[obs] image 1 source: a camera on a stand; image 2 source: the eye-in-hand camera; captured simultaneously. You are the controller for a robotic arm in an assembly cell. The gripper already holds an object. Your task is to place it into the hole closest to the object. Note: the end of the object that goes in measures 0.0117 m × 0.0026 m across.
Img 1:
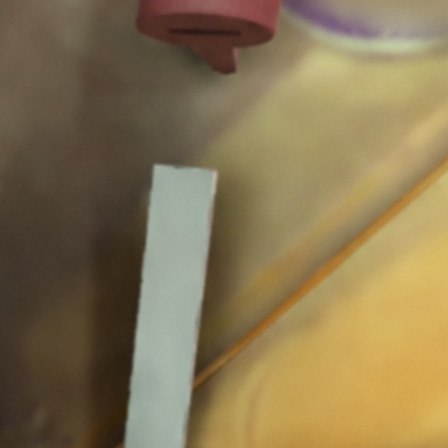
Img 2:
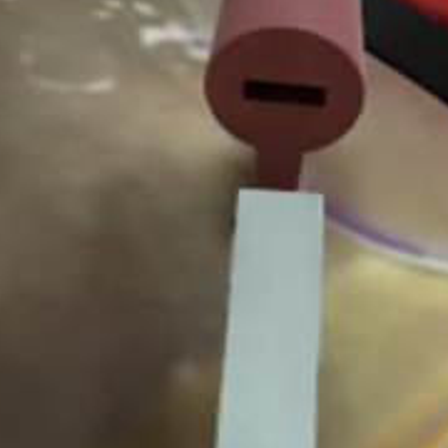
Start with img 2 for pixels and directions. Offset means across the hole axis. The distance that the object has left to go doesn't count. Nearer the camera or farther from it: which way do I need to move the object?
Nearer the camera.
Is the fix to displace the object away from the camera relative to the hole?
No
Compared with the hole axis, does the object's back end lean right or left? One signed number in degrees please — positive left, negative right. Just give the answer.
-1
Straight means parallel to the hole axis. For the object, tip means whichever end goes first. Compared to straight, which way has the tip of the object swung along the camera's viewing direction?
Toward the camera
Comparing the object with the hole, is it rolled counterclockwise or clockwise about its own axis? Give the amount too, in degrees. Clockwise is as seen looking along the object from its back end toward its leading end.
counterclockwise, 2 degrees
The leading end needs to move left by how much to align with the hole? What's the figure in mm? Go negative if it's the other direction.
+0.5
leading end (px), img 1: [185, 166]
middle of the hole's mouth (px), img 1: [202, 32]
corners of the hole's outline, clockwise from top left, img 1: [165, 28], [238, 30], [240, 36], [169, 33]
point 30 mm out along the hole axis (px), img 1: [175, 193]
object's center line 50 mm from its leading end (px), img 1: [156, 415]
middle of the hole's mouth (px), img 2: [284, 93]
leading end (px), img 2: [279, 195]
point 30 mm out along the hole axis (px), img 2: [275, 206]
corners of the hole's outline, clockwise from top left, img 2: [242, 79], [327, 87], [325, 107], [241, 99]
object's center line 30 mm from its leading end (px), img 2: [269, 375]
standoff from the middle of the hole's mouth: 24.6 mm
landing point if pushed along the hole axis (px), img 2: [286, 104]
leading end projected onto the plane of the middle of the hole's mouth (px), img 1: [207, 35]
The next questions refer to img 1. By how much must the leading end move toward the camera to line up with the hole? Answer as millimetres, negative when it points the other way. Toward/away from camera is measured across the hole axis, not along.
+2.0
